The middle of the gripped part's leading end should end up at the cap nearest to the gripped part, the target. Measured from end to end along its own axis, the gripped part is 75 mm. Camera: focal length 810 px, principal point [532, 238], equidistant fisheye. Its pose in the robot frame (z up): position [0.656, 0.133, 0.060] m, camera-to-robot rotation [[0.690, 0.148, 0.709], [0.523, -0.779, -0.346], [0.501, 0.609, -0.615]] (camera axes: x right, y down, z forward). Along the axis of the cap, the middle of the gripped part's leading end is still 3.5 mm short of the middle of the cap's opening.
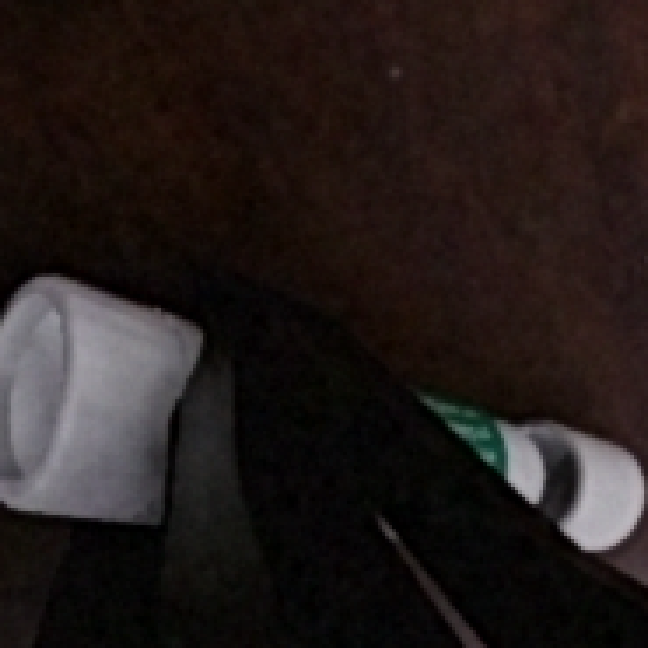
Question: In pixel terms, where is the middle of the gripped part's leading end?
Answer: [501, 476]

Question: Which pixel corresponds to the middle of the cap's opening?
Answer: [528, 482]

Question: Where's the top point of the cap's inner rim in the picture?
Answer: [539, 427]

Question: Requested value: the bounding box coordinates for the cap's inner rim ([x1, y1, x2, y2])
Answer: [482, 428, 577, 537]

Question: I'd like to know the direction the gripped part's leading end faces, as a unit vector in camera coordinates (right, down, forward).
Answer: [0.47, 0.31, 0.82]

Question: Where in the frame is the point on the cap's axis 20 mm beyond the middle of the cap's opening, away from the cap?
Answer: [446, 464]

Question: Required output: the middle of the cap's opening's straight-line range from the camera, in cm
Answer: 12.3 cm

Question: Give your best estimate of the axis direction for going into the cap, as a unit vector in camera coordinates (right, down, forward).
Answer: [0.53, 0.35, 0.77]

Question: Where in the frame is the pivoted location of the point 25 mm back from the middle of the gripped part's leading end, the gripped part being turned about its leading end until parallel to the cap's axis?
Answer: [389, 451]

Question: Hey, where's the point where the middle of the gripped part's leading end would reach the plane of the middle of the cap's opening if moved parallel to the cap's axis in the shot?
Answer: [514, 479]

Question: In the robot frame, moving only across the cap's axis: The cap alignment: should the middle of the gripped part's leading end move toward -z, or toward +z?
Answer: +z

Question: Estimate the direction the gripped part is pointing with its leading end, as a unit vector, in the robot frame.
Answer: [0.96, -0.28, -0.08]

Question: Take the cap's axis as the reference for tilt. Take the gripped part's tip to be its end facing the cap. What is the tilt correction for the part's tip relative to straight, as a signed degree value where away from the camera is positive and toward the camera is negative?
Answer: -4°

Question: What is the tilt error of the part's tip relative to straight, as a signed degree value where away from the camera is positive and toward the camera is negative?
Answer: +4°

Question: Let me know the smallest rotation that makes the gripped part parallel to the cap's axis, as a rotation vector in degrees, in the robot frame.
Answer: [-1, -5, 1]

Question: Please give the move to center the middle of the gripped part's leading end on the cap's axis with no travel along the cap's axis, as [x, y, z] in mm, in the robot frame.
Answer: [0.4, 1.5, 1.9]

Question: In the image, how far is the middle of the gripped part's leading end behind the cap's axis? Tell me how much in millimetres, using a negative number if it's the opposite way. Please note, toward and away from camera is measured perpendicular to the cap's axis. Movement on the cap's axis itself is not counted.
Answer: 2.5

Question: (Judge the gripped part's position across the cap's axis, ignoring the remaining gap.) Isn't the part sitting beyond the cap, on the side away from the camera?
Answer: Yes
